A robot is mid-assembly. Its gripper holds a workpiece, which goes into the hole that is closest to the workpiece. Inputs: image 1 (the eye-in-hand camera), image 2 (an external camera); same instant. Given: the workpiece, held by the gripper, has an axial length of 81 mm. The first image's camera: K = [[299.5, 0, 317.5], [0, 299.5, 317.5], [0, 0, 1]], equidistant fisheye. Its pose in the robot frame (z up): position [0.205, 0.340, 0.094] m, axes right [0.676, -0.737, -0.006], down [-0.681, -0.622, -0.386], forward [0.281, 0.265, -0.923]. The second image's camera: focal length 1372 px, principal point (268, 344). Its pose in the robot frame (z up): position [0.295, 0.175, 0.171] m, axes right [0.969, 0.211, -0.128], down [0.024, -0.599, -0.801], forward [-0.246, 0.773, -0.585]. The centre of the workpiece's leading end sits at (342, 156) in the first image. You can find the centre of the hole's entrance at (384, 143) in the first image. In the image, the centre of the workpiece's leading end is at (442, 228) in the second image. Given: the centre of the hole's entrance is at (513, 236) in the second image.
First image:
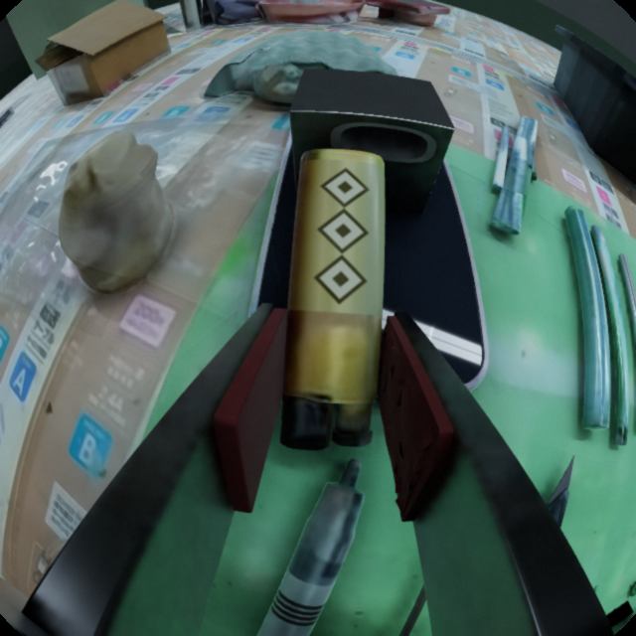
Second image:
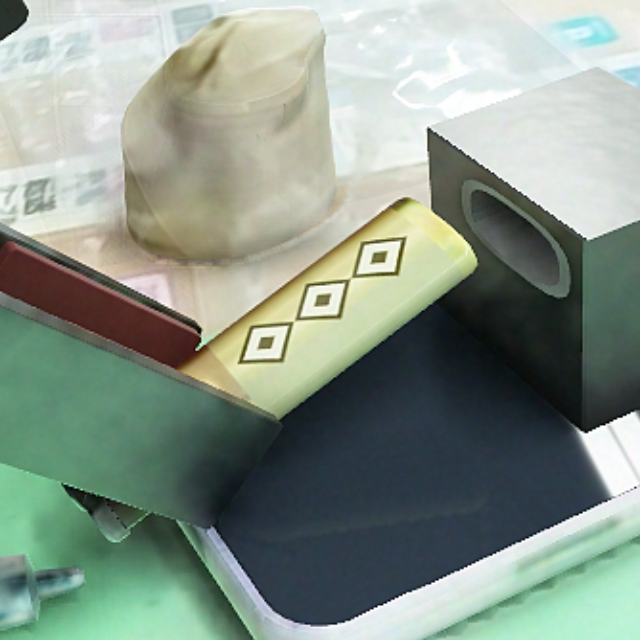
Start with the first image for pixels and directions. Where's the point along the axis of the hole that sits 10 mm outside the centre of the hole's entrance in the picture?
(386, 161)

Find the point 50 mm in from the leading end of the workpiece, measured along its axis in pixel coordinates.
(333, 329)

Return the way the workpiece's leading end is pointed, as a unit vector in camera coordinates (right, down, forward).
[0.06, -1.00, 0.05]

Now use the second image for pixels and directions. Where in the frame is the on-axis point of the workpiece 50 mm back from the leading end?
(219, 397)

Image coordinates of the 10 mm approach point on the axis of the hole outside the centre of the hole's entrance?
(463, 256)

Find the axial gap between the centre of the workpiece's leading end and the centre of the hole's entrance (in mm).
6.7 mm

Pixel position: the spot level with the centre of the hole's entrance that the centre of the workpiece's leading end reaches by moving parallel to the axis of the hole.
(474, 216)

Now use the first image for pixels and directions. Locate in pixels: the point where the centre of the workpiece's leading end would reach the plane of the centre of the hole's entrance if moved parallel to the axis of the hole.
(343, 144)

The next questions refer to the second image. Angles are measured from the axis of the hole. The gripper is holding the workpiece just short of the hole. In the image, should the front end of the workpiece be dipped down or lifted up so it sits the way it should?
down

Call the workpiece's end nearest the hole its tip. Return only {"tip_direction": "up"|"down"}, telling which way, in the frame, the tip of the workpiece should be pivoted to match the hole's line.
{"tip_direction": "down"}

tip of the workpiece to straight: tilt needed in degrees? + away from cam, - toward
+11.6°

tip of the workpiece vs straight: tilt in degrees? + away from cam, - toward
-11.6°

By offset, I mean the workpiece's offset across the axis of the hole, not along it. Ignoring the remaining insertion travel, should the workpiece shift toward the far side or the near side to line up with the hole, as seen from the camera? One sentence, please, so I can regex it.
It should shift toward the near side.
